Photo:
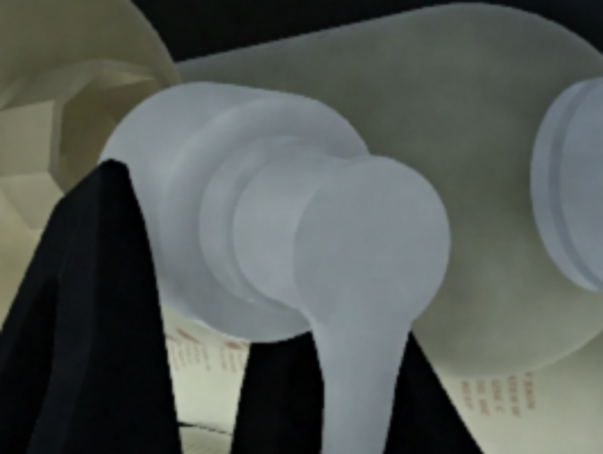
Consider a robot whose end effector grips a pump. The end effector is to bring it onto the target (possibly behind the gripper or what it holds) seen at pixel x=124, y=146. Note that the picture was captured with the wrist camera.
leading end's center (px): [198, 196]
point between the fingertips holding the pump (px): [204, 211]
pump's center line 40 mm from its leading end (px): [375, 251]
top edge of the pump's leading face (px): [195, 82]
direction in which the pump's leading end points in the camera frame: [-0.30, -0.12, 0.95]
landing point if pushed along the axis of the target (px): [169, 197]
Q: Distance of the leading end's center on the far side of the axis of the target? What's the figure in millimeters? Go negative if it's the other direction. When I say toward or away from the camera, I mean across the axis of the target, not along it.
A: +6
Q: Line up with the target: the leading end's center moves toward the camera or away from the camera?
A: toward
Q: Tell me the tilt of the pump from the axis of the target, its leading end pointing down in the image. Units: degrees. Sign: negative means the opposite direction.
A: -8
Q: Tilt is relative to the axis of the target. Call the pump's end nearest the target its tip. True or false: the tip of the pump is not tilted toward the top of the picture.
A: False
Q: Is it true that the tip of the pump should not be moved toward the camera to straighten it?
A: No
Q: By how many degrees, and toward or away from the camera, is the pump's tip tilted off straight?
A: 12 degrees, away from the camera.
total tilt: 15°
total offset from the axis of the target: 10 mm
